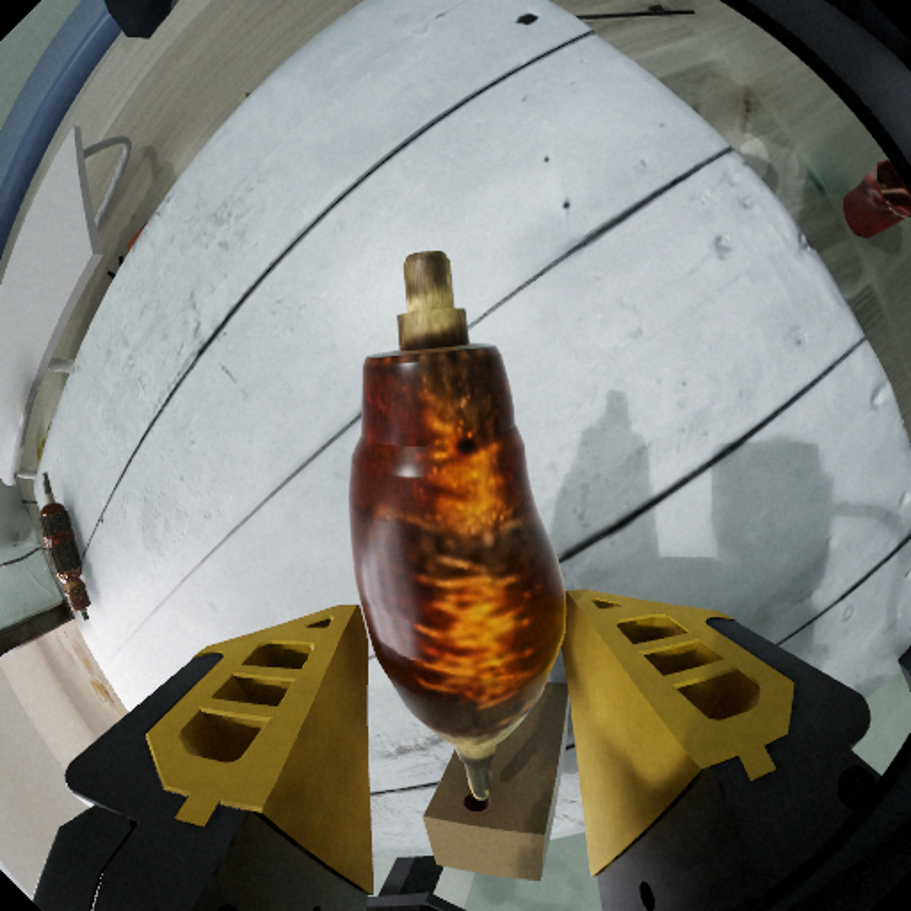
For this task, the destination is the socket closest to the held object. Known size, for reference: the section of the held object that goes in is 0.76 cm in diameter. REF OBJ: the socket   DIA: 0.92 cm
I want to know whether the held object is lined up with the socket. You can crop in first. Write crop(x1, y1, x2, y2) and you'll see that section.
crop(380, 700, 560, 880)
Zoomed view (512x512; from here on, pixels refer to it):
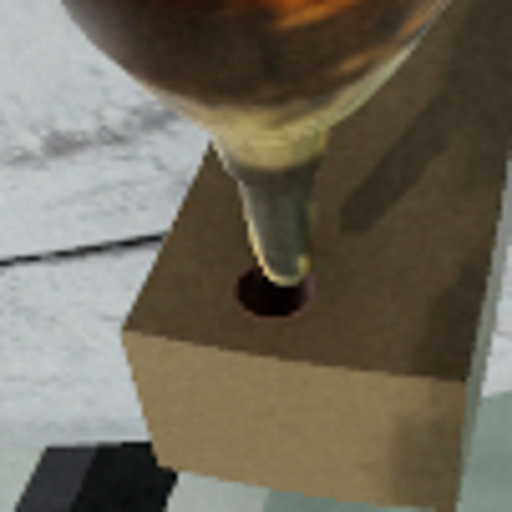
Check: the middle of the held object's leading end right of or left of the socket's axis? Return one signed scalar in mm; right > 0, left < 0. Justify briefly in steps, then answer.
Leading end at (287, 267), socket at (274, 289)
Gap along the axis ≈ 4.6 mm
Pushed straight in, it lands at (290, 287)
Its miss has a component of 16.0 px right
Scale that way ≈ 8.47 px/mm
Offset = 16.0 / 8.47 = 1.9 mm
So: 1.9
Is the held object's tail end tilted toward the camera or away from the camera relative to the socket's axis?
toward
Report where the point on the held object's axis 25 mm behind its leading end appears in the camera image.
(273, 168)
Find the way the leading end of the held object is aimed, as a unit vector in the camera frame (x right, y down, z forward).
[0.10, 0.95, 0.30]
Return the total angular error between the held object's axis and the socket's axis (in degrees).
10°
